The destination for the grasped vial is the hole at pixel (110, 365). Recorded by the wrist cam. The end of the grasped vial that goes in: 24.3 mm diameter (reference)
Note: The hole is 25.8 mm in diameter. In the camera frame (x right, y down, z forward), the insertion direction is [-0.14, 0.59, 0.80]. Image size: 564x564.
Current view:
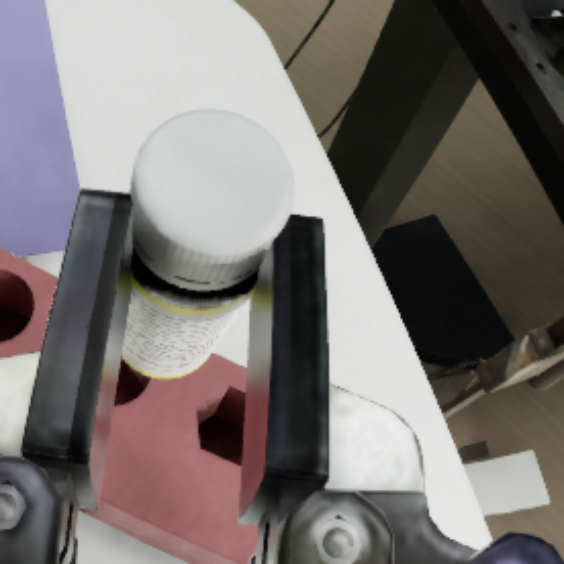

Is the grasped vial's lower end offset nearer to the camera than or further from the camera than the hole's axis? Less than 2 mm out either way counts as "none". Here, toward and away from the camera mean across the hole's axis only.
Nearer

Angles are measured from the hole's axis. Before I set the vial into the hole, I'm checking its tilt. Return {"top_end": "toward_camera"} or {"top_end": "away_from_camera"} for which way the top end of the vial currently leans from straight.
{"top_end": "toward_camera"}

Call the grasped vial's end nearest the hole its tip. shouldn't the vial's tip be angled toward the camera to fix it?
yes
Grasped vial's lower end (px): [163, 330]
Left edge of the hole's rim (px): [67, 358]
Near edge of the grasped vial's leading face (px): [155, 380]
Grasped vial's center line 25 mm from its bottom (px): [173, 300]
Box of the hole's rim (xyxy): [67, 327, 152, 406]
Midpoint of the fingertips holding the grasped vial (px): [198, 244]
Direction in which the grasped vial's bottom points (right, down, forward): [-0.12, 0.44, 0.89]
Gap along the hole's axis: 51.6 mm
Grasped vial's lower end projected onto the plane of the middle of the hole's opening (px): [145, 399]
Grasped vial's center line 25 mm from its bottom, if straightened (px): [176, 279]
